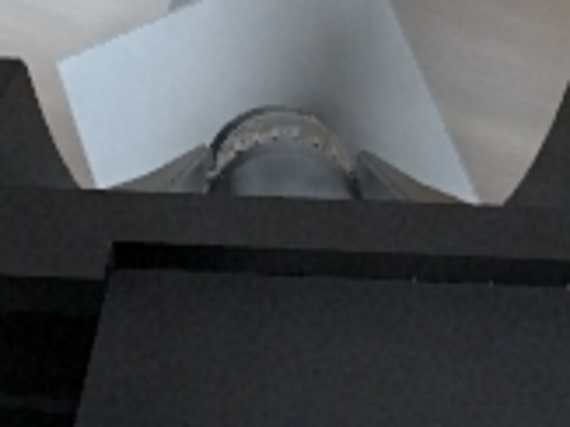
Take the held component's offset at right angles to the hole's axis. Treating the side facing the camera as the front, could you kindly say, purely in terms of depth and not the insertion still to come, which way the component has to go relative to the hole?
Toward the back
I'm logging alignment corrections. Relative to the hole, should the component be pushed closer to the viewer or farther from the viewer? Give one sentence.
It should be pushed farther from the viewer.
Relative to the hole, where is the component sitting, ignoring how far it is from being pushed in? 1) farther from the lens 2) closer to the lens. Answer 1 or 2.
2
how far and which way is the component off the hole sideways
2 mm right
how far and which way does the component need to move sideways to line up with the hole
2 mm left
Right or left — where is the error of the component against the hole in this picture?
Right
